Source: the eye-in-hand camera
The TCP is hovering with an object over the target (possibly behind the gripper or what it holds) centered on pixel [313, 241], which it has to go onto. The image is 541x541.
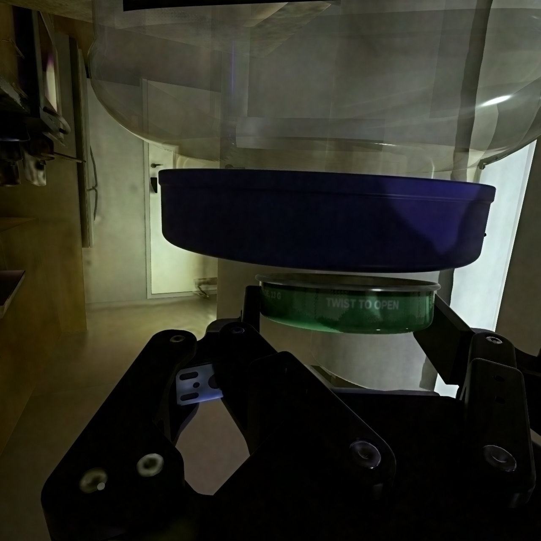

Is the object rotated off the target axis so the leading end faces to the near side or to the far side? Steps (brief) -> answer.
Leading end at [343, 278]
10 mm back along its center line: [342, 301]
If it were straight, that would be at [341, 300]
The difference has a component of 1.2 px to the near side
At about 0.68 px/mm, that's 1.2 / 0.68 = 1.8 mm
Its rear end leans asin(1.8 / 10) = 10° that way, so its leading end points to the far side
So: Far side
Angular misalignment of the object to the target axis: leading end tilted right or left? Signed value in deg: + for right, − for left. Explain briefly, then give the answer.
Leading end at [343, 278]
10 mm back along its center line: [342, 301]
If it were straight, that would be at [341, 300]
The difference has a component of 1.0 px right
At about 2.39 px/mm, that's 1.0 / 2.39 = 0.4 mm
Its rear end leans asin(0.4 / 10) = 2° that way, so its leading end points left
So: -2
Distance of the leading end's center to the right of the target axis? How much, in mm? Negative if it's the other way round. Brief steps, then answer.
Leading end at [343, 278], target at [313, 241]
Gap along the axis ≈ 15.6 mm
Pushed straight on, it lands at [347, 241]
Its miss has a component of 33.6 px right
Scale that way ≈ 2.5 px/mm
Offset = 33.6 / 2.5 = 13.4 mm
So: +13.4
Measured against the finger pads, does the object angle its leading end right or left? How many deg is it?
0 degrees
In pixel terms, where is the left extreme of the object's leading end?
[256, 273]
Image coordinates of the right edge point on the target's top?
[466, 253]
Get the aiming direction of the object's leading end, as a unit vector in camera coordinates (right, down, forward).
[0.04, -1.00, -0.04]
